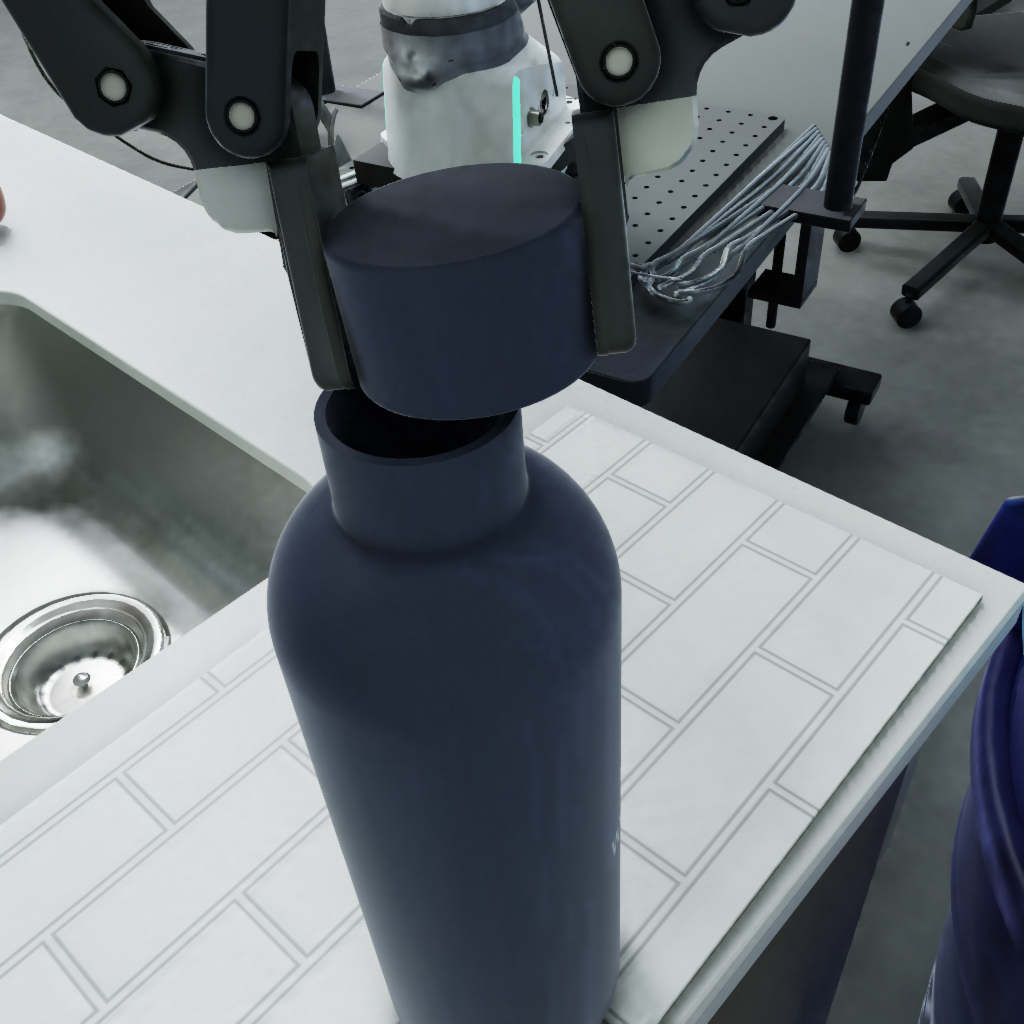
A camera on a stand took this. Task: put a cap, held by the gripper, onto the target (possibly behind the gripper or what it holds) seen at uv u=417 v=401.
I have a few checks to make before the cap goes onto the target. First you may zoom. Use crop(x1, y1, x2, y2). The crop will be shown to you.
crop(250, 50, 780, 580)
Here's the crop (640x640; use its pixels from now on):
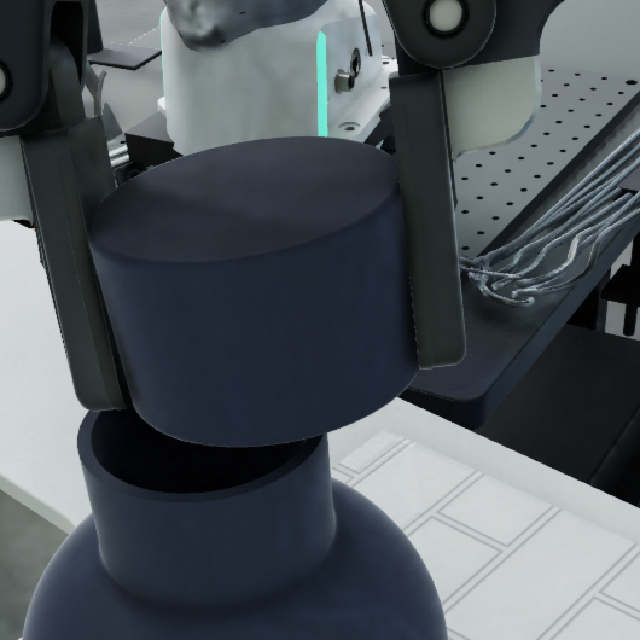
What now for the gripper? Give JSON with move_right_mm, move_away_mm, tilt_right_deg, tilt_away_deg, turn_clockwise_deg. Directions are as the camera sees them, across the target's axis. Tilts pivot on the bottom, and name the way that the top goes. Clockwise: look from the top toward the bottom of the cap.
{"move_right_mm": -11.9, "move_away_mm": -1.5, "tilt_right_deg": 4, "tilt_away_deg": -4, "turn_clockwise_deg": 0}
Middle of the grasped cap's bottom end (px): (277, 368)
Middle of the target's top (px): (201, 424)
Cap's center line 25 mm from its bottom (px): (245, 202)
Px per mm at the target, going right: 6.8
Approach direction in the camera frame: [0.07, 0.75, 0.66]
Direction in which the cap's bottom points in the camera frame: [0.15, 0.78, 0.60]
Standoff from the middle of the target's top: 7 mm
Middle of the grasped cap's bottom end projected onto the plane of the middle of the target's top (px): (281, 408)
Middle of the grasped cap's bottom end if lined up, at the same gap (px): (195, 384)
